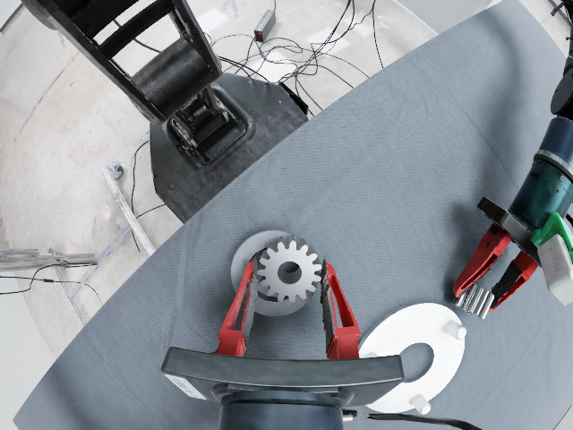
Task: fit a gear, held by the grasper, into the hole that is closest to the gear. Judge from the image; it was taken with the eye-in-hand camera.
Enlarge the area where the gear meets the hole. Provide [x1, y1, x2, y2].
[200, 190, 340, 330]
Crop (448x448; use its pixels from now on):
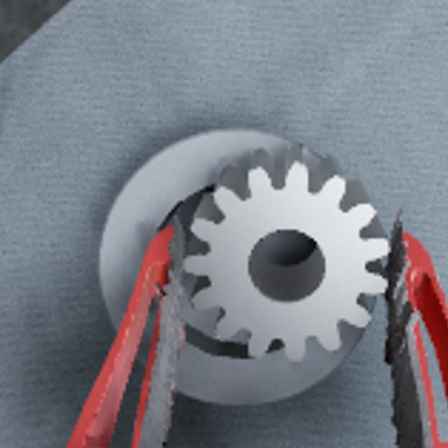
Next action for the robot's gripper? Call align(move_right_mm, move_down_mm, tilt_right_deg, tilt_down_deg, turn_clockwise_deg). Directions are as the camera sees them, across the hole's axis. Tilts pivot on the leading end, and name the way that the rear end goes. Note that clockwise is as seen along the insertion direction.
align(-12.0, 9.9, -1, -8, 0)
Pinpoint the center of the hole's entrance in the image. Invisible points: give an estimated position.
(236, 271)
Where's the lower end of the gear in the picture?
(286, 234)
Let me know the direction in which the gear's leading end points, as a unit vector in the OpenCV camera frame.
[0.01, -0.06, 1.00]
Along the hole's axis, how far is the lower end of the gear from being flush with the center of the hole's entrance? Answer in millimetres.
Can't tell exactly when looking along the axis: about 0 to 12 mm. A side view would help.
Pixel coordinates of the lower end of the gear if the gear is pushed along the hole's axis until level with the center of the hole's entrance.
(286, 231)
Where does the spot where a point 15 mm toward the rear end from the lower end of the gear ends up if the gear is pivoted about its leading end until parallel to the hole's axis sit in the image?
(285, 242)
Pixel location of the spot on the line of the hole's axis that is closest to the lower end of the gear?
(234, 276)
